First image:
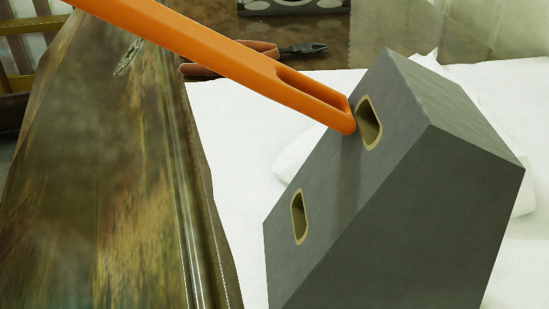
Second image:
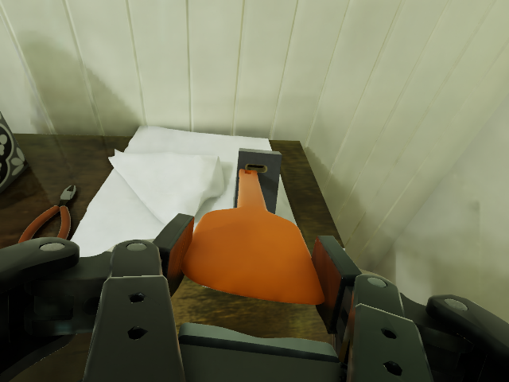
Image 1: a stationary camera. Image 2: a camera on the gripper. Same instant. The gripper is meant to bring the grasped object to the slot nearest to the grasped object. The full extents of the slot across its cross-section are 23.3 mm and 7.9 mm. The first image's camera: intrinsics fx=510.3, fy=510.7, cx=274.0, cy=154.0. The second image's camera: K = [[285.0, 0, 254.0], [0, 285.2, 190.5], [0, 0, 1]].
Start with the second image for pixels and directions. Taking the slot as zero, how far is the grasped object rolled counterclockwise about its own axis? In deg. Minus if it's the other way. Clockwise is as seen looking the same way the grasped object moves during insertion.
-1
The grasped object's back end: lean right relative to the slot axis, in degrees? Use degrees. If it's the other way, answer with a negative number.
0
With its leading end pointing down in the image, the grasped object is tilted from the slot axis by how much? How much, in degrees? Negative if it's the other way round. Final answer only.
1
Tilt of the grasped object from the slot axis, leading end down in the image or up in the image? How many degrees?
down, 1 degree
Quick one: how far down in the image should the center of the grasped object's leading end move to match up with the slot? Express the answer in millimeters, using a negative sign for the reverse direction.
-4
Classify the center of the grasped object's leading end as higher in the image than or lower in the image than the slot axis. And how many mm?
lower, 4 mm
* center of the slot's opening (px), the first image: [367, 121]
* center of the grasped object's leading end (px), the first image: [349, 117]
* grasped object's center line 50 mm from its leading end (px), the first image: [223, 58]
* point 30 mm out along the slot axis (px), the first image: [290, 86]
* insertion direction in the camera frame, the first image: [0.88, 0.35, 0.32]
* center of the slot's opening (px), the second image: [256, 168]
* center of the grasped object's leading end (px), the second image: [248, 172]
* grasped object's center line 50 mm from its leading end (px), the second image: [248, 180]
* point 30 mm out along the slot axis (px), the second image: [257, 172]
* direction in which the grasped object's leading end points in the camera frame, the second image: [-0.03, -0.24, 0.97]
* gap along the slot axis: 2 mm
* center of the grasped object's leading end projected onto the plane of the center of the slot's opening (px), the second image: [248, 171]
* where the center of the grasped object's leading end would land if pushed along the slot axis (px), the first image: [353, 118]
